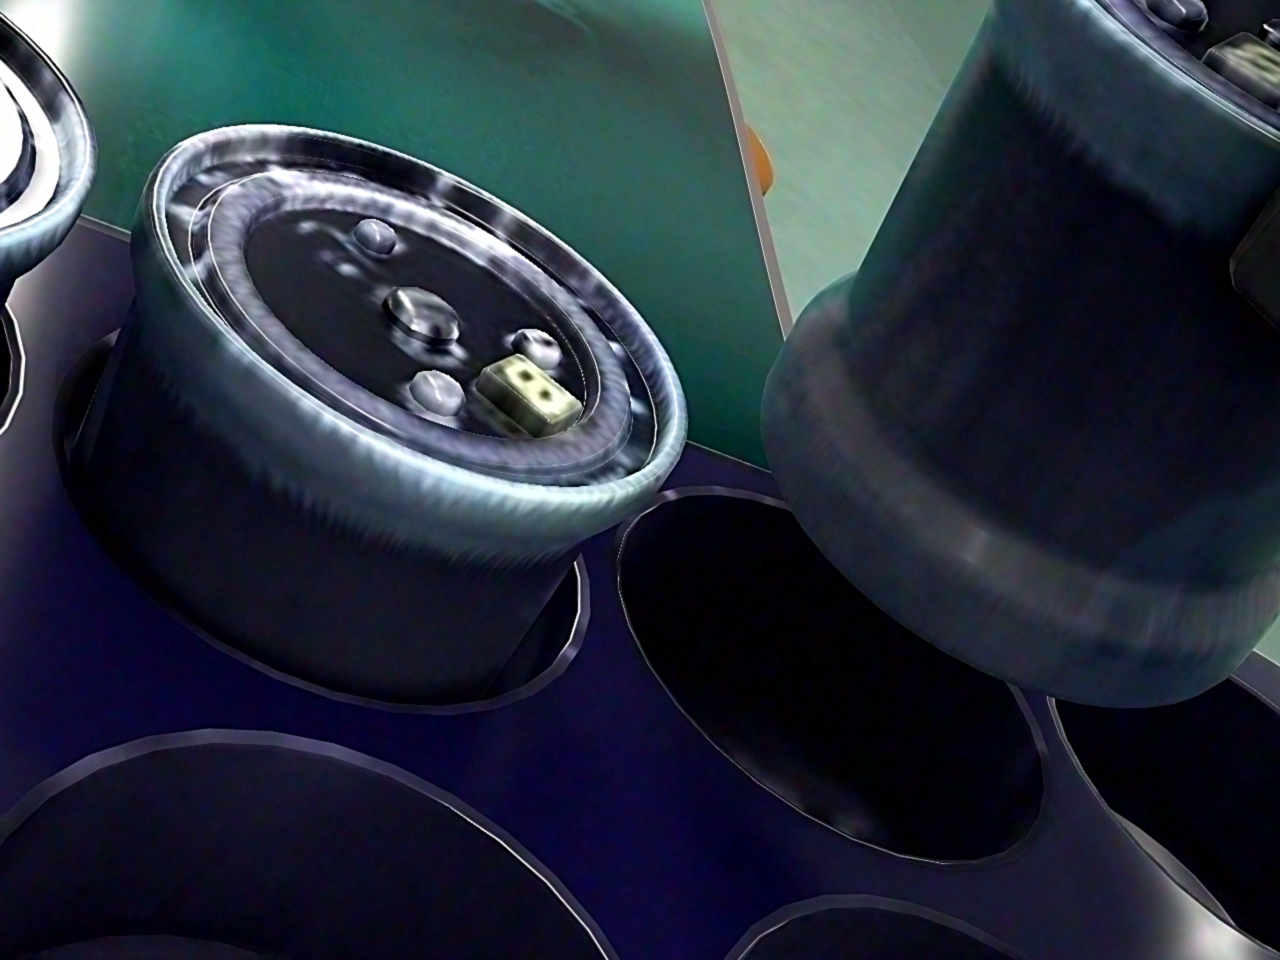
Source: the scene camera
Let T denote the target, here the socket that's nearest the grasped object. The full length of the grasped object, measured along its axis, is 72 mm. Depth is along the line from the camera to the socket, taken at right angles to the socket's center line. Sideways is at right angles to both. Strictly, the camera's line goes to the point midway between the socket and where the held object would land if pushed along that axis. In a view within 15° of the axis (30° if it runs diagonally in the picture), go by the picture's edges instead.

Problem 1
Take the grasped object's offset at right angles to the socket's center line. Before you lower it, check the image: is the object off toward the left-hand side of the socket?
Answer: No
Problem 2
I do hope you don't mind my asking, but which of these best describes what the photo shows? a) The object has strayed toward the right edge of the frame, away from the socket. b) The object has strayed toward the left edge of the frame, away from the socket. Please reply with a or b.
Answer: a
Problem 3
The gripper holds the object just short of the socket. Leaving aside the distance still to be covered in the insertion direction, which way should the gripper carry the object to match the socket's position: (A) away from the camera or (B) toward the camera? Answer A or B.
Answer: A
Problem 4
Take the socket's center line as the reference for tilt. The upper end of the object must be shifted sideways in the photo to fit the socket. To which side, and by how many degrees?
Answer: Right, 4°
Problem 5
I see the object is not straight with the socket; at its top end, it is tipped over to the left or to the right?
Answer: It is tipped to the left.
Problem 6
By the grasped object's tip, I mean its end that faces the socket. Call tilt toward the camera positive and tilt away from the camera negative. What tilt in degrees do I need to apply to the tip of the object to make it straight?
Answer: +10°
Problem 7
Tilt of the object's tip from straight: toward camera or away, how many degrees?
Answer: Away, 10°
